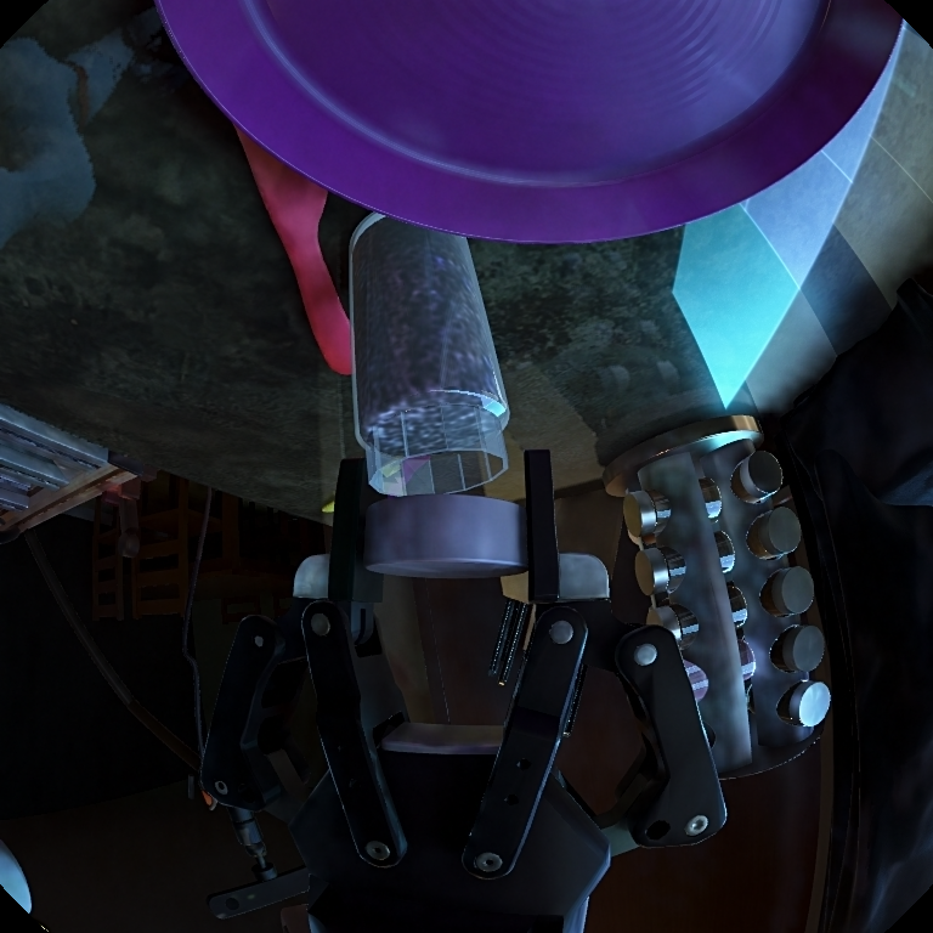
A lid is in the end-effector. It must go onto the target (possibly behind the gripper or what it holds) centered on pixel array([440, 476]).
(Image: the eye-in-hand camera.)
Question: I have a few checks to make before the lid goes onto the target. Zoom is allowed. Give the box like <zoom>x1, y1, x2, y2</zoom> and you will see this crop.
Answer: <zoom>300, 340, 560, 600</zoom>
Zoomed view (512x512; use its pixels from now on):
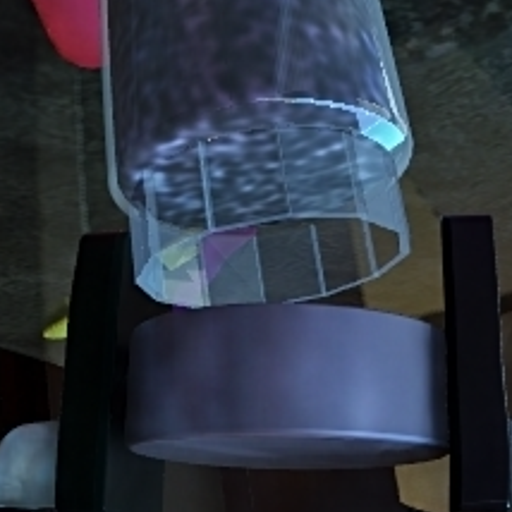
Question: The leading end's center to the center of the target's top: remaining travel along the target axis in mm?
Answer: 9.6 mm
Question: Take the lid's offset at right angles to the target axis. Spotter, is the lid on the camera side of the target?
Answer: No
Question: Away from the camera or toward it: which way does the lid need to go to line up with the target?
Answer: toward
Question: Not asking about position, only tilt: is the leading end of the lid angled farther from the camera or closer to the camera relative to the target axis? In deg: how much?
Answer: 0.2° farther
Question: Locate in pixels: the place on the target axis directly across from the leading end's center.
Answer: (286, 337)
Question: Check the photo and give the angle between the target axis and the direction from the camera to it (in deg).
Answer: 71.6
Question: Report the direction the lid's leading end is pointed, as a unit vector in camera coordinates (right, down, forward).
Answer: [0.01, -0.94, 0.34]
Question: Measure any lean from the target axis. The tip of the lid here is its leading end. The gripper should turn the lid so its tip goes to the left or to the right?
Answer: So the tip goes to the left.
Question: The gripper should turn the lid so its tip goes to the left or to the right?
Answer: So the tip goes to the left.
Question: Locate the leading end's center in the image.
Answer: (290, 345)
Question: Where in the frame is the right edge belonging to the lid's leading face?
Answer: (448, 345)
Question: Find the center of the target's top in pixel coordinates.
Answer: (275, 267)
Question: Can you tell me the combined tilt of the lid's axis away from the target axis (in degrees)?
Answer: 9.7
